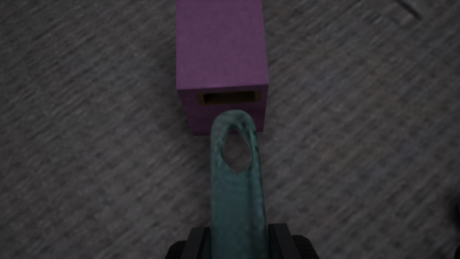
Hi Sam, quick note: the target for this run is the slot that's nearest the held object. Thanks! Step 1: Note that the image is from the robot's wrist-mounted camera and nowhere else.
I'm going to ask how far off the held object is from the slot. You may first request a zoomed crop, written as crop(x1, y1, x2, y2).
crop(110, 29, 340, 259)
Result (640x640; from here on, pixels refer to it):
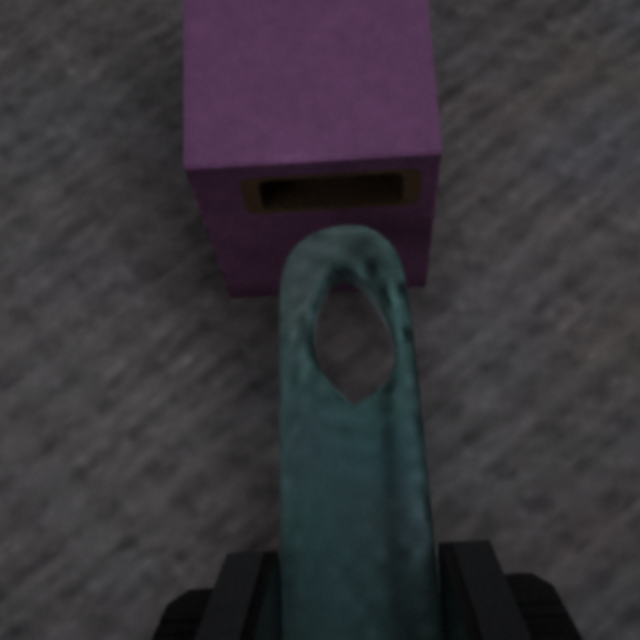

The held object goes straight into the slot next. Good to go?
Not yet. Tilt the held object's back end 6° nearer to the camera, pivoting on its leading end. Move the held object 1.2 mm to the left and 2.5 mm nearer to the camera. Then push it straight in.
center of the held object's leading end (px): (342, 231)
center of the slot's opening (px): (331, 191)
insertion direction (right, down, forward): [-0.05, -0.93, 0.36]
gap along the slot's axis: 5.5 mm
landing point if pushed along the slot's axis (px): (340, 198)
